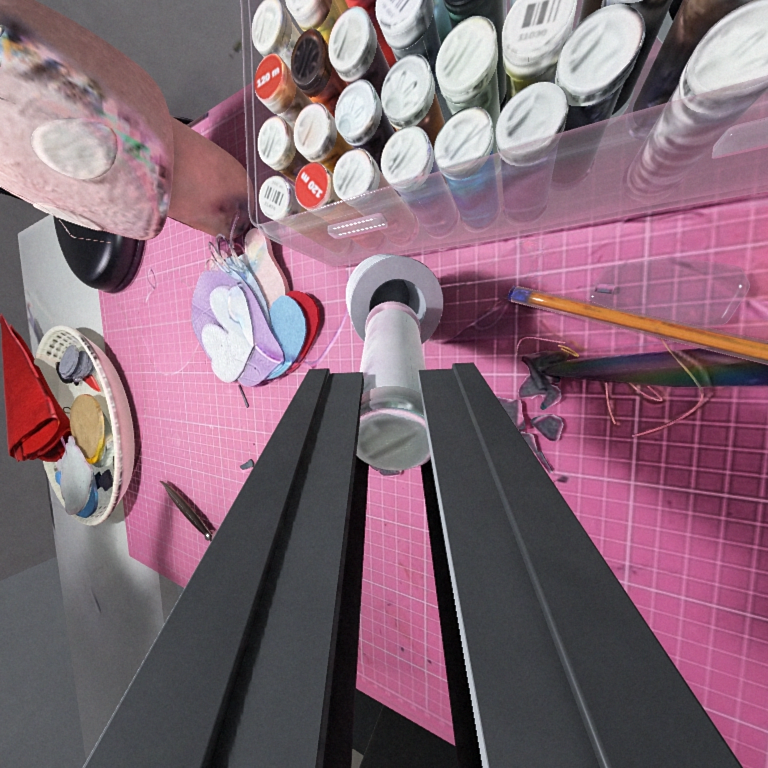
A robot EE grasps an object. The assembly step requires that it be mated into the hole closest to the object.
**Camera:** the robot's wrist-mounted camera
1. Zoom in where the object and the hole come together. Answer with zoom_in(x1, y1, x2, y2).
zoom_in(290, 250, 520, 480)
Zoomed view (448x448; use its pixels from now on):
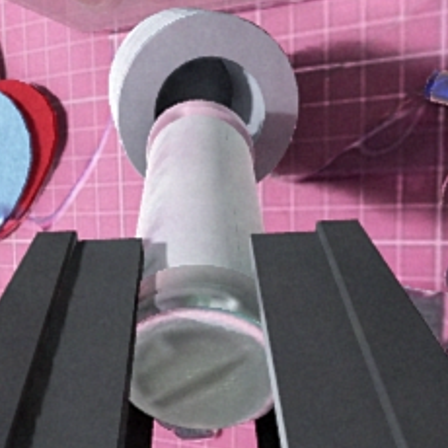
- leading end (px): (200, 149)
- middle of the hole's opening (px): (210, 115)
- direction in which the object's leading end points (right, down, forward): [0.03, -0.57, 0.82]
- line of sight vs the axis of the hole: 17.3°
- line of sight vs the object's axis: 23.3°
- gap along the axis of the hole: 4.5 mm
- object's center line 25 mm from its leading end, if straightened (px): (234, 194)
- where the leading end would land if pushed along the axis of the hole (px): (195, 143)

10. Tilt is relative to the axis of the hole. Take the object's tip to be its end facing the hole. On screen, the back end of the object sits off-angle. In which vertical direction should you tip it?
Up

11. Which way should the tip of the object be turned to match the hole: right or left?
Left

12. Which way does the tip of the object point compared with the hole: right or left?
Right

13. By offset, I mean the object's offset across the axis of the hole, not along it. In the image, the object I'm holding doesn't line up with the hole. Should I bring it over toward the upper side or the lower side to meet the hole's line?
upper

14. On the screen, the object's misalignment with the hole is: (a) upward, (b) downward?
(b) downward
